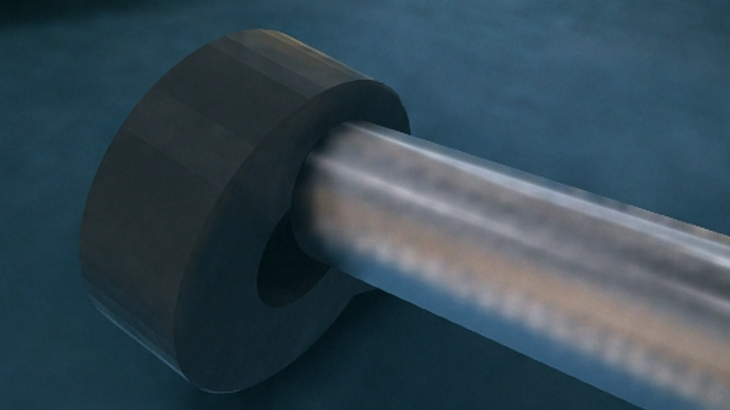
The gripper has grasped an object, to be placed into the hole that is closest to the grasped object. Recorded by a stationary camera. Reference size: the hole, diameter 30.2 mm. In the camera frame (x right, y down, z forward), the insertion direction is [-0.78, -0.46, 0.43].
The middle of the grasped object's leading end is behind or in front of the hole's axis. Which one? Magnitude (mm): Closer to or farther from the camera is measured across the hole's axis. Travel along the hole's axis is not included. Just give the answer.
In front, 11 mm
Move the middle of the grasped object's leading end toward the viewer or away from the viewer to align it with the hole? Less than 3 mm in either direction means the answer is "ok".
Away
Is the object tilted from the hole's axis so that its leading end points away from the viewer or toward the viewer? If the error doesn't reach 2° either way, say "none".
Away
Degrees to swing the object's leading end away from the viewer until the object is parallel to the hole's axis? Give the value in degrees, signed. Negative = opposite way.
-11
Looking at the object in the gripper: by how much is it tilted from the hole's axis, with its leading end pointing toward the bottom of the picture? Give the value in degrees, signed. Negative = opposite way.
7
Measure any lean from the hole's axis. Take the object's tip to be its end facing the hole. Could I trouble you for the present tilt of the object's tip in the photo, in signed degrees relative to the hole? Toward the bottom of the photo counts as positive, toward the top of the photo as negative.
+7°
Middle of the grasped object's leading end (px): (341, 190)
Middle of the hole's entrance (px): (308, 243)
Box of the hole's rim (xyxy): [256, 177, 354, 307]
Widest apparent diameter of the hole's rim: 148 px
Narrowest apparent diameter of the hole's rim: 67 px
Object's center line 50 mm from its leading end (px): (576, 281)
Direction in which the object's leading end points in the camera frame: [-0.76, -0.30, 0.58]
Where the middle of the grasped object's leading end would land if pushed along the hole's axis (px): (318, 177)
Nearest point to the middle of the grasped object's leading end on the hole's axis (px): (329, 257)
